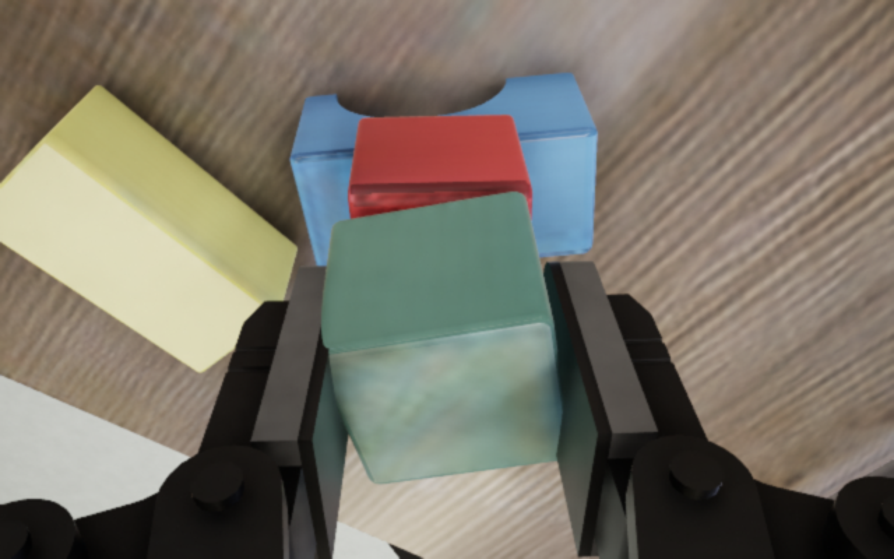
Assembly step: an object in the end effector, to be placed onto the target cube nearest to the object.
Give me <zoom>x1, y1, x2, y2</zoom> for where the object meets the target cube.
<zoom>230, 120, 620, 510</zoom>
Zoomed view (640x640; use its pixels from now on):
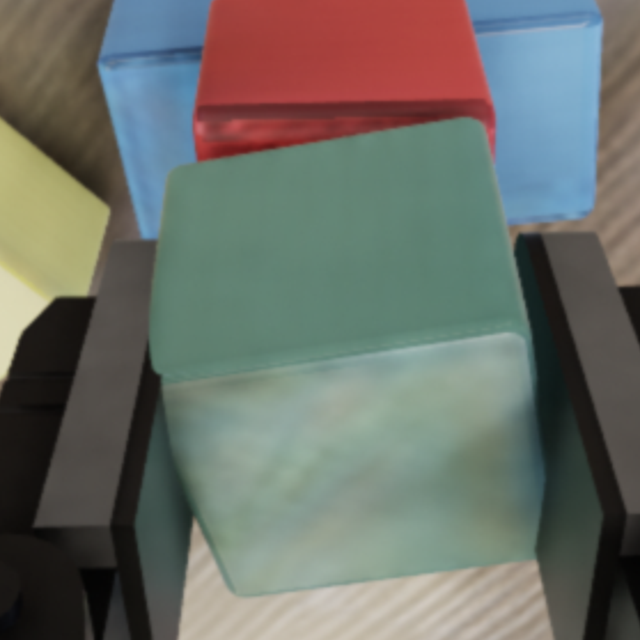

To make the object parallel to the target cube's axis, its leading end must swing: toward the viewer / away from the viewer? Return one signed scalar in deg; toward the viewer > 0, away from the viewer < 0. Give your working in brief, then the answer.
If it were straight, the object would be seen about 36° from end-on
It's seen about 40° from end-on
Its back end leans 40 - 36 = 4° away from the viewer, so its leading end points toward the viewer
Final answer: -4

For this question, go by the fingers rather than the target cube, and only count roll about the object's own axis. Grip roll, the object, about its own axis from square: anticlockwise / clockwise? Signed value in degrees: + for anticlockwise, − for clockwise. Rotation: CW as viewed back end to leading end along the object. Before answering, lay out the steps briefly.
Across its leading end, its midline runs from (202, 278) to (502, 230)
Square in the fingers, that would run from (198, 257) to (502, 251)
So it's rolled about 10° anticlockwise
Final answer: 10

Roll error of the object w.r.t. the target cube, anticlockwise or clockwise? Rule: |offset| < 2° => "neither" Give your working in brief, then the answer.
Across its leading end, its midline runs from (202, 278) to (502, 230)
Matched to the target cube, that would run from (198, 259) to (502, 250)
So it's rolled about 10° anticlockwise
Final answer: anticlockwise

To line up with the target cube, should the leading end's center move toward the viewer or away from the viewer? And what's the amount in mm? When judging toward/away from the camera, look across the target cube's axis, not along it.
0.3 mm toward

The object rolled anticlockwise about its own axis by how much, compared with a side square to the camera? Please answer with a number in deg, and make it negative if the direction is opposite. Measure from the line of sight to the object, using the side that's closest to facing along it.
9

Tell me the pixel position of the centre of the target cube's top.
(349, 245)

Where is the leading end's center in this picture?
(350, 254)

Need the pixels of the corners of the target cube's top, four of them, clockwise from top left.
(190, 126), (503, 118), (487, 347), (216, 355)

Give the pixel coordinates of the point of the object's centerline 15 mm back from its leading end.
(354, 360)

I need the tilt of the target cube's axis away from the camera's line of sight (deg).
36

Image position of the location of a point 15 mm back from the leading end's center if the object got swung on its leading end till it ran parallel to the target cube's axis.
(354, 352)

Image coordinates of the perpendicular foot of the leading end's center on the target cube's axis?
(349, 252)

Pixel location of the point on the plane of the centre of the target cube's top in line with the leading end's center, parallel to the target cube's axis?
(350, 247)

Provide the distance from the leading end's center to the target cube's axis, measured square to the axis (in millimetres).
0.3
